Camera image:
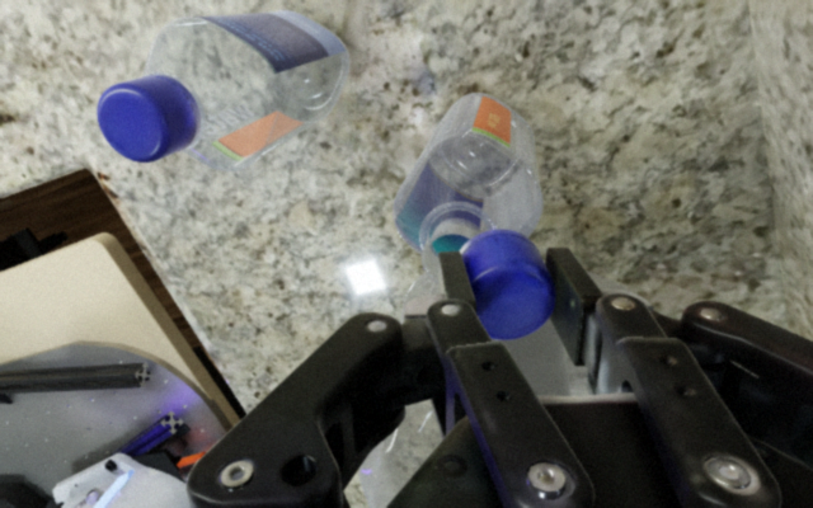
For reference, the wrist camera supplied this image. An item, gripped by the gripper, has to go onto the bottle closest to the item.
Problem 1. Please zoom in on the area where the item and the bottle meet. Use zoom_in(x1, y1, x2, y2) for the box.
zoom_in(410, 110, 650, 350)
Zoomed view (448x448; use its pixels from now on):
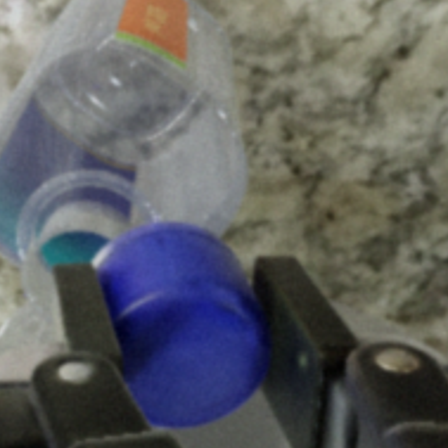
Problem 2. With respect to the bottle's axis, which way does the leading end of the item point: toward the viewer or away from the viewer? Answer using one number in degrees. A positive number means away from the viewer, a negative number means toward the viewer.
0
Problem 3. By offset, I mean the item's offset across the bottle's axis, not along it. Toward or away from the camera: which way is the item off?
Toward the camera
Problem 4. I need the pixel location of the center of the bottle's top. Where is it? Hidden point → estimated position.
(81, 278)
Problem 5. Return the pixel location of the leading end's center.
(161, 295)
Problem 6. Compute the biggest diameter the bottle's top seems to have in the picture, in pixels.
124 px
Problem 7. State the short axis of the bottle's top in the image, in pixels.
107 px
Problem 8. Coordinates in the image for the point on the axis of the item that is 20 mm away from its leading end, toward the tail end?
(182, 353)
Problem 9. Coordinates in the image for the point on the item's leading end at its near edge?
(174, 220)
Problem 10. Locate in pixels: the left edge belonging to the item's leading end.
(79, 290)
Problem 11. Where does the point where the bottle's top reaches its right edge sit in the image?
(143, 288)
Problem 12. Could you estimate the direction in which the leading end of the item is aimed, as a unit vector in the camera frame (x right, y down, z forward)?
[-0.02, -0.47, 0.88]
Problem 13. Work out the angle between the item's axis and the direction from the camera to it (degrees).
31°
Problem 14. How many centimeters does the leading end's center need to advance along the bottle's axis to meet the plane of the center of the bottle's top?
1.5 cm
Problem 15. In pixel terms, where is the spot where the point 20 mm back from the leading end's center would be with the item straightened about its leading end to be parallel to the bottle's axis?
(157, 351)
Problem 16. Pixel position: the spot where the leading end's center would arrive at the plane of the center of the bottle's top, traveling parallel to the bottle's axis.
(164, 260)
